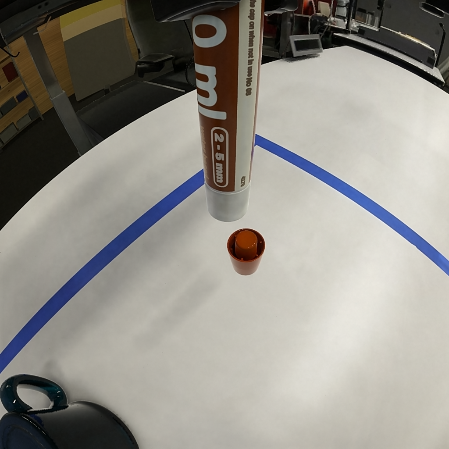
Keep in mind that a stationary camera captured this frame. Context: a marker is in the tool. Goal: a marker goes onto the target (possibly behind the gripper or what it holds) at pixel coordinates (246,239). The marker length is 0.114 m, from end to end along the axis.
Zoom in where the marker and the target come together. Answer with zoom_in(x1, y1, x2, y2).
zoom_in(130, 90, 310, 270)
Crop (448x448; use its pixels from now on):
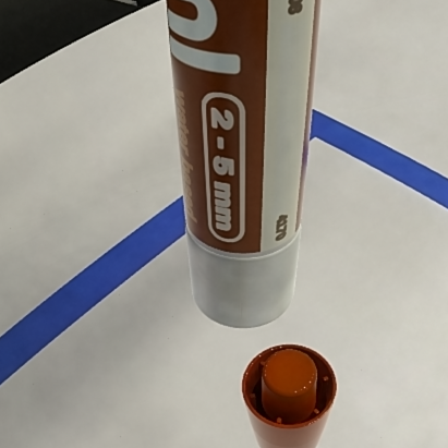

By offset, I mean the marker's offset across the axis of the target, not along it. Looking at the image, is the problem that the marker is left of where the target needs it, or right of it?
It's left of it.

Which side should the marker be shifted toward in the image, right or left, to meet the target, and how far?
Right, 7.5 mm

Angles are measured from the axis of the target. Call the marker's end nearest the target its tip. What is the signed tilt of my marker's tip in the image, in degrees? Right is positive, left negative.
-4°

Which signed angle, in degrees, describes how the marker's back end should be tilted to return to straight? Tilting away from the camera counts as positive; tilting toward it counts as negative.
-3°

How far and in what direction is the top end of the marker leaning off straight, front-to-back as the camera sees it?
3° away from the camera

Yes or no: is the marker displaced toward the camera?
No

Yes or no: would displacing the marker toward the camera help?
Yes
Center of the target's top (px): (289, 370)
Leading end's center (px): (243, 288)
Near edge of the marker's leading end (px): (243, 329)
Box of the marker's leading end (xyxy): [192, 251, 294, 329]
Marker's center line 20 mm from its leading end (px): (243, 198)
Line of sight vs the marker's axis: 41°
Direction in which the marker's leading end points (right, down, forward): [0.01, 0.59, 0.81]
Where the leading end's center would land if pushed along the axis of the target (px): (247, 330)
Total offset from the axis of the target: 11.9 mm
